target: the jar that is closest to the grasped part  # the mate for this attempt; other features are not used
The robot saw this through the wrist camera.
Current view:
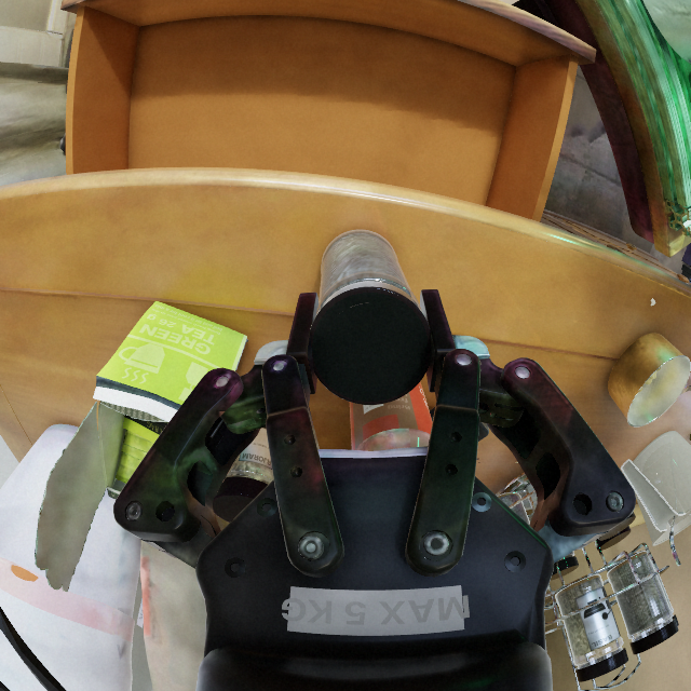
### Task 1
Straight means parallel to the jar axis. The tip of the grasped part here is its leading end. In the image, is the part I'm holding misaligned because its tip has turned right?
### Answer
Yes
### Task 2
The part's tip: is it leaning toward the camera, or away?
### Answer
away
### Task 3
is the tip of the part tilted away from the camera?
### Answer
yes
